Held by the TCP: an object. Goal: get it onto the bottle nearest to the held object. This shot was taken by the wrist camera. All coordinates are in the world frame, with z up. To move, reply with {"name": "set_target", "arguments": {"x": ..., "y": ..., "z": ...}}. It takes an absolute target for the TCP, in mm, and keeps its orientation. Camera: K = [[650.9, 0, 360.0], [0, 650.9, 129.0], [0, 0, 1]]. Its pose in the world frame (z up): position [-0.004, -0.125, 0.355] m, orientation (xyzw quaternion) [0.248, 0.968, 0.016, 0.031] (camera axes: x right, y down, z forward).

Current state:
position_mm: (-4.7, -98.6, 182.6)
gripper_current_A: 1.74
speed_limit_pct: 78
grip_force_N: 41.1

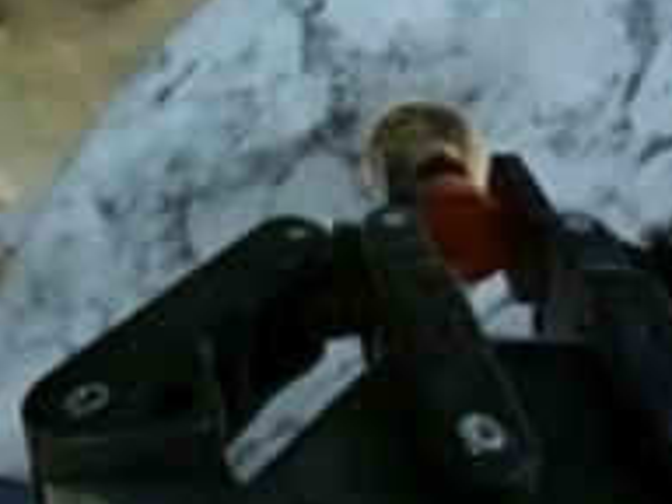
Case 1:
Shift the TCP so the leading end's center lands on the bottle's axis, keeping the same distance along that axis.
{"name": "set_target", "arguments": {"x": -5.8, "y": -104.5, "z": 182.6}}
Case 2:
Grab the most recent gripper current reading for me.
1.74 A
